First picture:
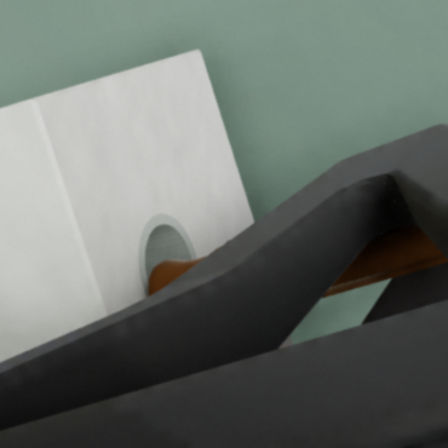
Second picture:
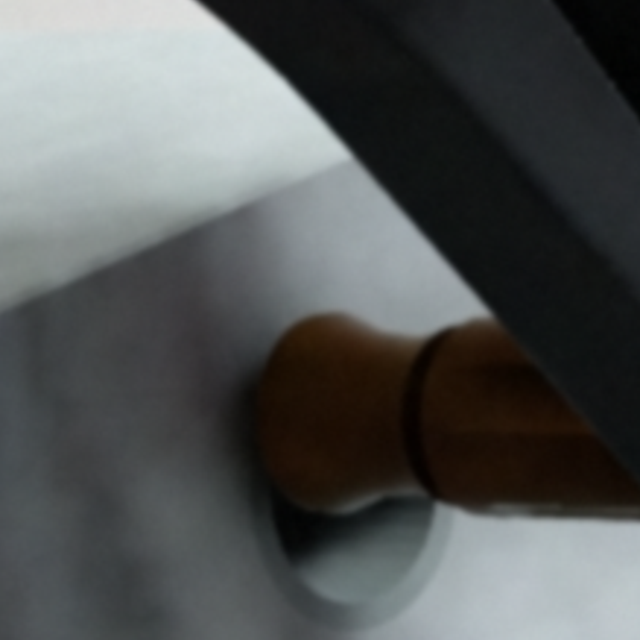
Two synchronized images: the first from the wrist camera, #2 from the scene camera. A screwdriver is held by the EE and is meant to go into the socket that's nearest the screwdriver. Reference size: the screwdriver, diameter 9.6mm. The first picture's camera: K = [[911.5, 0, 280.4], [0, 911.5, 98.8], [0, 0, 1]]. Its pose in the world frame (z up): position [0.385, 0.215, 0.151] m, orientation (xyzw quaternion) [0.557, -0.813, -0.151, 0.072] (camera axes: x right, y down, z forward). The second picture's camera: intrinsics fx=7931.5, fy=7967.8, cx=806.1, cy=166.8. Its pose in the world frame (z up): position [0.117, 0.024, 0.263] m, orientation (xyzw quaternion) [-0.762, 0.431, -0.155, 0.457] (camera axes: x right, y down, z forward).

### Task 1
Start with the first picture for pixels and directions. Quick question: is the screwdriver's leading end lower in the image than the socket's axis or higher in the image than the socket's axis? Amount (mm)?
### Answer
lower, 4 mm

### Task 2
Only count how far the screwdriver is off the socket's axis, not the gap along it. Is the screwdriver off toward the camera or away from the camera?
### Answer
toward the camera

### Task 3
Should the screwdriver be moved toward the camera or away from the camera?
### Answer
away from the camera

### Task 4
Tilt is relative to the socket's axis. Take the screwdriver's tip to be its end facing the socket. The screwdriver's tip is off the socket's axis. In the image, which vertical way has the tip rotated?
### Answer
Down

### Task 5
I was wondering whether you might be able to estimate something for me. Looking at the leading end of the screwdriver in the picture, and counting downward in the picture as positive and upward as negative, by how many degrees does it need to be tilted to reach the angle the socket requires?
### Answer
-5°

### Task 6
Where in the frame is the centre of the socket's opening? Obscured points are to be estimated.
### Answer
(170, 267)

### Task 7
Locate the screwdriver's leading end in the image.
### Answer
(168, 300)

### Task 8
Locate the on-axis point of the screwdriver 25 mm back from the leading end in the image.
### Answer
(352, 244)

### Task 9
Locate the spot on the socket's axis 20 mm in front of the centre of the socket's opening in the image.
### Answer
(312, 238)

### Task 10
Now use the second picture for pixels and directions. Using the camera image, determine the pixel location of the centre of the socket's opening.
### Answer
(355, 486)

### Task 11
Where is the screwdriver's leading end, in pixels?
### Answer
(314, 411)

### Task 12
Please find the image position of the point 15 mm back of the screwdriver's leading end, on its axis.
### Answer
(559, 418)

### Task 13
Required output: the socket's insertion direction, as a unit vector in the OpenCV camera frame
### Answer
[-0.74, 0.00, 0.68]

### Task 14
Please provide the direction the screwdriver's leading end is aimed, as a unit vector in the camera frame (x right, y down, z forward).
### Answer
[-0.80, 0.00, 0.60]

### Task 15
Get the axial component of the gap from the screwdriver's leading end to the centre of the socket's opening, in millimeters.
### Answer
1 mm

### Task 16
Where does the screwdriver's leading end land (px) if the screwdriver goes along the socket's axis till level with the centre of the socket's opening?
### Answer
(294, 411)

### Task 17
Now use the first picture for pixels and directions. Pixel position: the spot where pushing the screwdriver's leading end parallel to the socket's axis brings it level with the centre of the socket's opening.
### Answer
(159, 302)
